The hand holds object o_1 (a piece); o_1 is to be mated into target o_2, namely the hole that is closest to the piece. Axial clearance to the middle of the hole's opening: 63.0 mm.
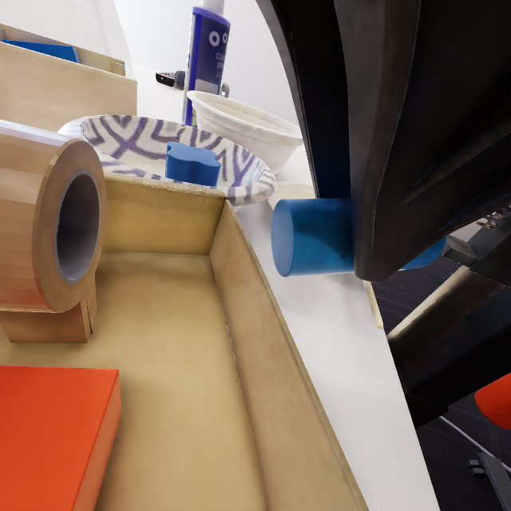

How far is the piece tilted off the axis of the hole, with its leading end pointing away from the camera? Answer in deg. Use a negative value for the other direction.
6.6
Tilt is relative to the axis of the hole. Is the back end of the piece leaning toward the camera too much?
Yes
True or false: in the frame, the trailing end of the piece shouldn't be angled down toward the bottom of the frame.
False
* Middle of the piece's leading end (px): [280, 238]
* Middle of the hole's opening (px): [82, 227]
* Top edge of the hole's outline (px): [88, 175]
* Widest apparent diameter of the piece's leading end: 79 px
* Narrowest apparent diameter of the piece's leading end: 24 px
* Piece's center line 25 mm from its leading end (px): [340, 236]
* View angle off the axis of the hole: 72.5°
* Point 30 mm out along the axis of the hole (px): [188, 242]
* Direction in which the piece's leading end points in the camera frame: [-0.98, 0.05, -0.19]
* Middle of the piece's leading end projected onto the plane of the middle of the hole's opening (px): [86, 207]
